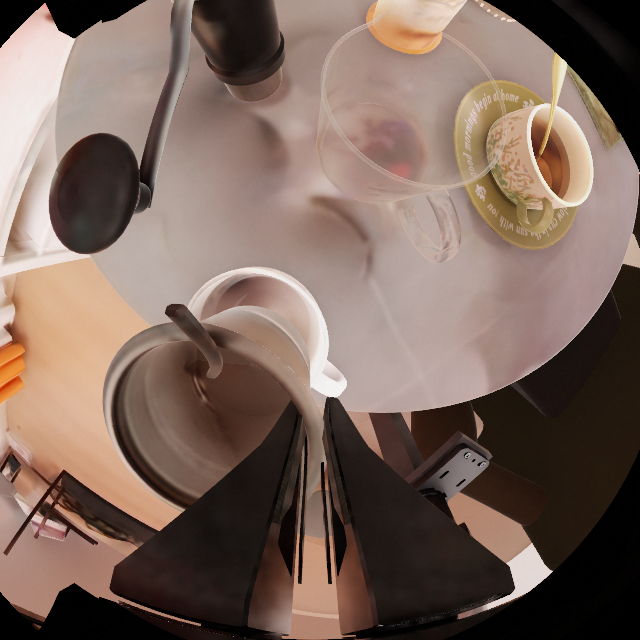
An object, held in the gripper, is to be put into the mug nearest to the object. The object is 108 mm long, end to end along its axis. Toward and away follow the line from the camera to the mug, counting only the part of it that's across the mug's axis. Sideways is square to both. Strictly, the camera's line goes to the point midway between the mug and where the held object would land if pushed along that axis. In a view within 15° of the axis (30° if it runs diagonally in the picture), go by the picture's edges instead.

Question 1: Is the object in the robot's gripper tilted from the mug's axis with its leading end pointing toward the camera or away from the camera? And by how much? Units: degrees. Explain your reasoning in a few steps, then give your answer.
If it were straight, the object would be seen about 28° from end-on
It's seen about 23° from end-on
Its back end leans 28 - 23 = 5° toward the camera, so its leading end points away from the camera
So: Away, 5°
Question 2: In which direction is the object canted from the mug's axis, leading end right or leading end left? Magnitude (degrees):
Right, 4°
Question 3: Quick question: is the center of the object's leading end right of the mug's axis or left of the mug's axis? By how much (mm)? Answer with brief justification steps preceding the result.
Leading end at x=250, y=364, mug at x=251, y=345
Gap along the axis ≈ 21.8 mm
Pushed straight in, it lands at x=256, y=350
Its miss has a component of 5.9 px right
Scale that way ≈ 1.5 px/mm
Offset = 5.9 / 1.5 = 3.9 mm
So: Right, 3.9 mm
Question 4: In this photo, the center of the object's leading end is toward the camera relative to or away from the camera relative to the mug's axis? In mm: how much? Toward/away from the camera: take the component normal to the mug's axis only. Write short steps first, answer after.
Leading end at x=250, y=364, mug at x=251, y=345
Gap along the axis ≈ 21.8 mm
Pushed straight in, it lands at x=256, y=350
Its miss has a component of 2.3 px away from the camera
Scale that way ≈ 1.36 px/mm
Offset = 2.3 / 1.36 = 1.7 mm
So: Away, 1.7 mm
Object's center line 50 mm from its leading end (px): x=227, y=401
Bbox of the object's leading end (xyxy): [195, 305, 309, 416]
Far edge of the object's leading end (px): x=231, y=410
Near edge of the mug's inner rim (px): x=280, y=279
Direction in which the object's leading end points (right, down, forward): [-0.02, -0.18, 0.98]
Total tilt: 7°
